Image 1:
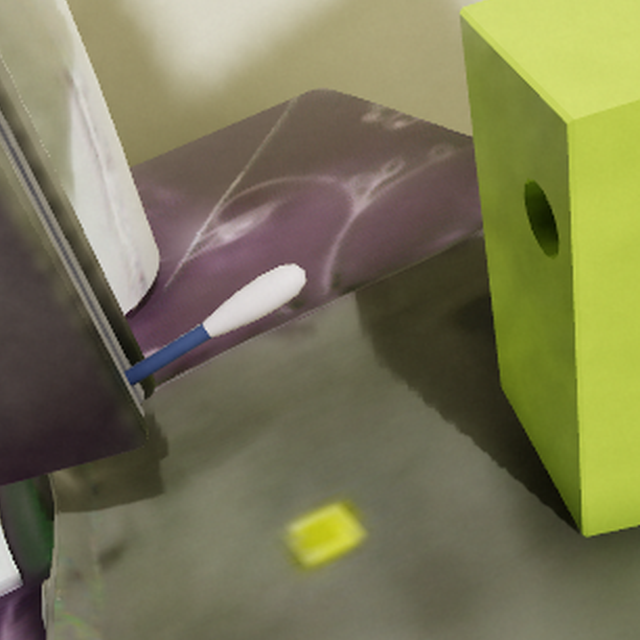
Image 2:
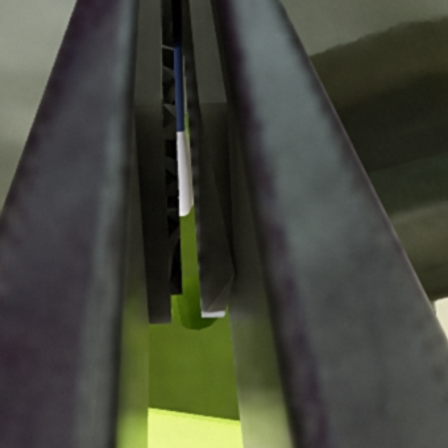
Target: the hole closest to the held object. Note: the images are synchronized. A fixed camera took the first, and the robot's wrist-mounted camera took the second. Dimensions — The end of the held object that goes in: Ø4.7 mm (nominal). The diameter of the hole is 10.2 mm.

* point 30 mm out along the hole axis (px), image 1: [298, 288]
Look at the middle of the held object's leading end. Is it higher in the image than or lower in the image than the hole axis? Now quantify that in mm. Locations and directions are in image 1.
1.9 mm higher
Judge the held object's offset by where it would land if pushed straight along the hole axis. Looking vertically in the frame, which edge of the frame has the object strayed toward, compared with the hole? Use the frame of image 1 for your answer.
The top edge
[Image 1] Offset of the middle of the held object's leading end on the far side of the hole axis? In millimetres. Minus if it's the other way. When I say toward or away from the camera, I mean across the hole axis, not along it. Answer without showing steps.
-0.9
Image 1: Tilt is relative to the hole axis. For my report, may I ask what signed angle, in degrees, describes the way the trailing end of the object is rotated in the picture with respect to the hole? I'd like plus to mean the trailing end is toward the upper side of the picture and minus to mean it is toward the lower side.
-15°
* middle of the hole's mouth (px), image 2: [196, 301]
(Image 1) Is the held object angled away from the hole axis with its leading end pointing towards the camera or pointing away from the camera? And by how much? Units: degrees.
14° towards
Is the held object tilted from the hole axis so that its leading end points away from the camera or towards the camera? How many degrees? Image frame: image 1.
14° towards
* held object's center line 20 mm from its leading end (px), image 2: [177, 98]
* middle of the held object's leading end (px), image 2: [181, 214]
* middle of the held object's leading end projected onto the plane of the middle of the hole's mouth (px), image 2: [197, 313]
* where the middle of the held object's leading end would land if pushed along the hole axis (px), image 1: [538, 202]
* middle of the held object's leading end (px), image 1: [304, 270]
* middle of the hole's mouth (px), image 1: [540, 218]
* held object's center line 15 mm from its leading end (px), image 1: [208, 329]
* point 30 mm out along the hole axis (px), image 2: [179, 198]
